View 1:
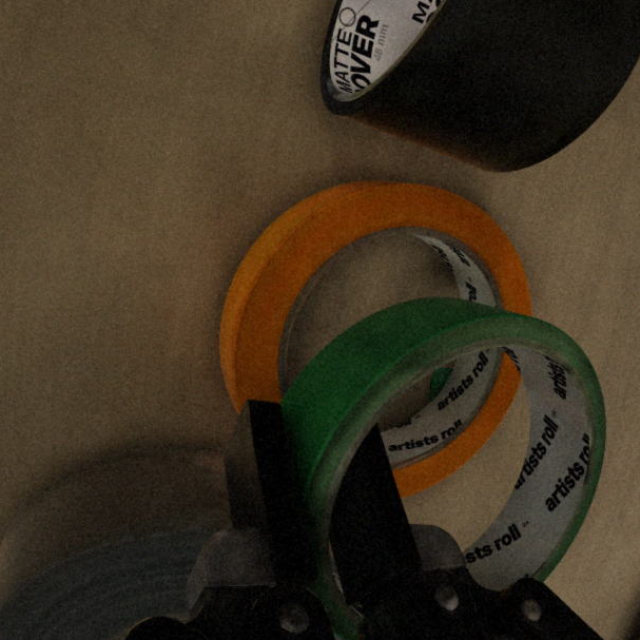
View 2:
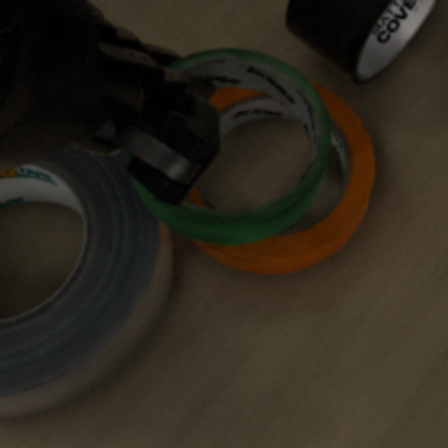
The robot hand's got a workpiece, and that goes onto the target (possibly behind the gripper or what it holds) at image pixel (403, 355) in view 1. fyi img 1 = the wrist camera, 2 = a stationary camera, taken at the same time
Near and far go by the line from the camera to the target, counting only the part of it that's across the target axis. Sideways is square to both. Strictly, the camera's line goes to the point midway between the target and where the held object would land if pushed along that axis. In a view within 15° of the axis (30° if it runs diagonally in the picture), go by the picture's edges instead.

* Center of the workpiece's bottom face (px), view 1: [422, 464]
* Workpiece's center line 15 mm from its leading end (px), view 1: [454, 487]
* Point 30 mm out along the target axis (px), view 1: [455, 387]
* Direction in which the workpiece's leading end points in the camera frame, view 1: [-0.56, -0.17, 0.81]
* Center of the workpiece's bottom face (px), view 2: [231, 155]
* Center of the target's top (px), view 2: [272, 161]
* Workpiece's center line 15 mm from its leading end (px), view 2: [231, 141]
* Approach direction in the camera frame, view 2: [-0.16, 0.43, 0.89]
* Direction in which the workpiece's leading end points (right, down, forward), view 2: [-0.21, 0.45, 0.87]
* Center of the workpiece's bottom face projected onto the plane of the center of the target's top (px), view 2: [235, 182]
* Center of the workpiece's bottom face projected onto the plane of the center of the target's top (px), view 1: [369, 416]

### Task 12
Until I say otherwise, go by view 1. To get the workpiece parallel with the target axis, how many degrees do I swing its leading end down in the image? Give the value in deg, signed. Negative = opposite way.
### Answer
-3

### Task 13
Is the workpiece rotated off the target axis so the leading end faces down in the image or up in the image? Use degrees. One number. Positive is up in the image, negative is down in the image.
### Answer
-3

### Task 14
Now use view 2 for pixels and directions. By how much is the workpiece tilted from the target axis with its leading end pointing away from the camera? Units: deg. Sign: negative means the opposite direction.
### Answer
-1
